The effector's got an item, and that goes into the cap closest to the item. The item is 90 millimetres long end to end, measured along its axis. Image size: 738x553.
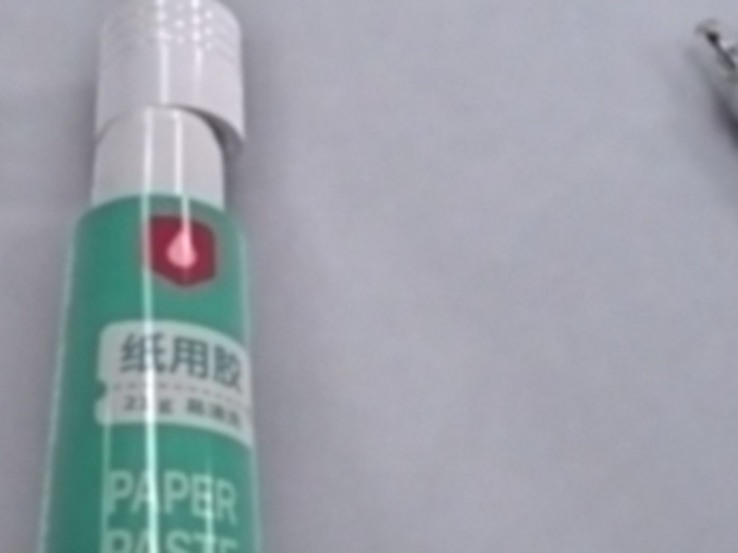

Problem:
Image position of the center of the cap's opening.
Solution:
(169, 149)

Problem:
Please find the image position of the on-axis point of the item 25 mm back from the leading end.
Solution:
(156, 280)

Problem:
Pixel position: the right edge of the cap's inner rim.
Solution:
(231, 150)

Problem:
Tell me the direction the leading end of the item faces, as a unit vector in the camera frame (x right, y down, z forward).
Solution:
[0.02, -0.80, 0.60]

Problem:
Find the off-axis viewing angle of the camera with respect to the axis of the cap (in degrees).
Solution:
57

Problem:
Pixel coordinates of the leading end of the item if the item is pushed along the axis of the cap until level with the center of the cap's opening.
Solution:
(159, 118)

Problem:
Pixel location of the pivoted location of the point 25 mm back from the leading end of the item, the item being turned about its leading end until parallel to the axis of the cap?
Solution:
(156, 290)

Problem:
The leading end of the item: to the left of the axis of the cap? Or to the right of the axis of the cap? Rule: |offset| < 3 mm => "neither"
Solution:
neither

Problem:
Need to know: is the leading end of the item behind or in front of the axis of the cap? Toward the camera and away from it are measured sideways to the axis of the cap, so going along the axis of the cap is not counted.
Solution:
In front

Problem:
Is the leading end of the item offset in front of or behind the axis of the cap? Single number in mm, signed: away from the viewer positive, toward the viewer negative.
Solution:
-9.0

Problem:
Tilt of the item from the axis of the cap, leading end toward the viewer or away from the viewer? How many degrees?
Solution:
7° away

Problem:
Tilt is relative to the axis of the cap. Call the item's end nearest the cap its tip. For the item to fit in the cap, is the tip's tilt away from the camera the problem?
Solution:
Yes
